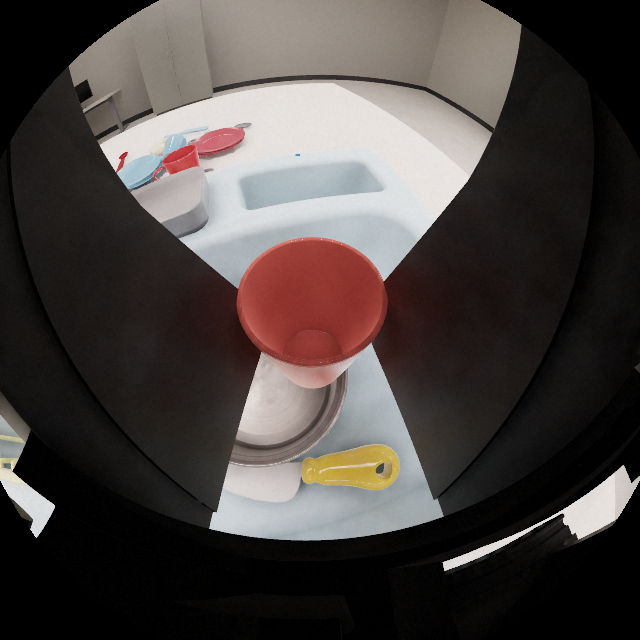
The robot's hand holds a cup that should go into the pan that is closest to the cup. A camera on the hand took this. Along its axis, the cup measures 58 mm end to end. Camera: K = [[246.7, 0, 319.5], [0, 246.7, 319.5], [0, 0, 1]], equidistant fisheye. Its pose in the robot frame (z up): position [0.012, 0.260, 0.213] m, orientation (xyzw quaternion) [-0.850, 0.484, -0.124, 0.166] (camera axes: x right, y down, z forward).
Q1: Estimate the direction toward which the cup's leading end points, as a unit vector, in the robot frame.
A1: [-0.04, -0.05, -1.00]
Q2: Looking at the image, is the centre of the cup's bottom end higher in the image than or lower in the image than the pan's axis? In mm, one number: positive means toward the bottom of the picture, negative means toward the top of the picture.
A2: -6
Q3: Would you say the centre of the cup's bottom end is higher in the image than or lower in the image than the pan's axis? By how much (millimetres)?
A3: higher, 6 mm
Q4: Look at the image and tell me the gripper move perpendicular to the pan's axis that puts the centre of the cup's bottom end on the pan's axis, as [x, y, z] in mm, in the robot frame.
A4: [-21.1, 24.2, 0.0]
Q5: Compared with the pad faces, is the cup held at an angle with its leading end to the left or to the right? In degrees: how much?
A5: left, 2.6°
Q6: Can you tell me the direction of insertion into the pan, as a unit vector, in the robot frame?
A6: [0.00, 0.00, -1.00]
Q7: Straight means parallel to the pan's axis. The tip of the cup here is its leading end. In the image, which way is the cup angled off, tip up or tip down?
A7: Tip down
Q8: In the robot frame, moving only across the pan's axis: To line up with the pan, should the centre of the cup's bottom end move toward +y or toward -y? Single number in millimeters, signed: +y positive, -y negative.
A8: 24
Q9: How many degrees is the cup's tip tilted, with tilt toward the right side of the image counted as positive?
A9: 1.5°
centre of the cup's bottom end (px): (312, 357)
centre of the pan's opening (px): (250, 370)
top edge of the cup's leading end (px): (312, 328)
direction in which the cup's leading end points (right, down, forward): [-0.02, 0.45, 0.89]
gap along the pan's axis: 7 mm
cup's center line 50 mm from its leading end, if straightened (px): (316, 313)
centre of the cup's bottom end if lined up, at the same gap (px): (247, 367)
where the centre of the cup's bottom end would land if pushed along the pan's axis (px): (312, 361)
